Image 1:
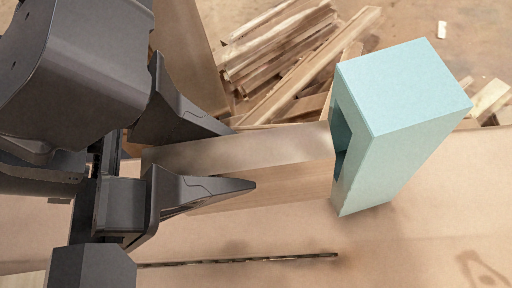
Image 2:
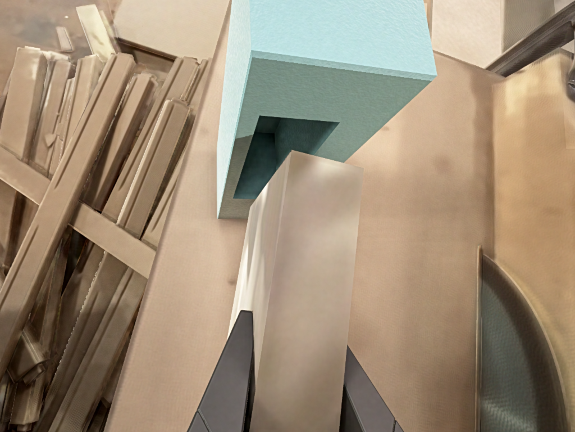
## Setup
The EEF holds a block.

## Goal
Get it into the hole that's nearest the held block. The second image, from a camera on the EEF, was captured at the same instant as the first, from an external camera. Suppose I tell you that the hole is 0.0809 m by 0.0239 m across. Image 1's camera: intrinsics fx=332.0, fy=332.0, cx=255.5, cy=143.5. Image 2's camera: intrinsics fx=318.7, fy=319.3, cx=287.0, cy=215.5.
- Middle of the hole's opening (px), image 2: (271, 170)
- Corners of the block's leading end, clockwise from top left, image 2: (291, 149), (363, 168), (291, 215), (250, 207)
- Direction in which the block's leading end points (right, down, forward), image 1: [0.98, -0.15, -0.11]
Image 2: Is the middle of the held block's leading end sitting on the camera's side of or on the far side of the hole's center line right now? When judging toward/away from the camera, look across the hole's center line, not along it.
Far side
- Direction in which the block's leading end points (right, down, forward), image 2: [0.14, -0.96, 0.22]
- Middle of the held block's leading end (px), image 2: (291, 192)
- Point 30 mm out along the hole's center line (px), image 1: (292, 160)
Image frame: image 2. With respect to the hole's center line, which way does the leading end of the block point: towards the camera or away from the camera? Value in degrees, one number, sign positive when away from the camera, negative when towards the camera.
0
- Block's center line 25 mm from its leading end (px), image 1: (291, 169)
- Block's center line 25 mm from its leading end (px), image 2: (283, 252)
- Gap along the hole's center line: 8.0 mm
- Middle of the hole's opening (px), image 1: (336, 146)
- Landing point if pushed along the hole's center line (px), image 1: (340, 160)
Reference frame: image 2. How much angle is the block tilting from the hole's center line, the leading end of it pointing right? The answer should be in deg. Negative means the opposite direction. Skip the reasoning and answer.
11
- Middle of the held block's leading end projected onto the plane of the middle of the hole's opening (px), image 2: (290, 174)
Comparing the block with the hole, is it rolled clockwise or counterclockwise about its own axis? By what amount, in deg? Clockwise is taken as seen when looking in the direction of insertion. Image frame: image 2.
1° clockwise
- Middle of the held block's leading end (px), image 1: (329, 164)
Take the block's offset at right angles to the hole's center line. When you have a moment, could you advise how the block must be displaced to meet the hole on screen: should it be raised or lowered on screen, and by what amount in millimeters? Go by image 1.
Raised, 9.5 mm
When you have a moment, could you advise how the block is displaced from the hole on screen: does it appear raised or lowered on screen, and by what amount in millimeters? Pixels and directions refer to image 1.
Lowered, 9.5 mm
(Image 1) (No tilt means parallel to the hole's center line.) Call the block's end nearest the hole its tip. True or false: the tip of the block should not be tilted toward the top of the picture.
False
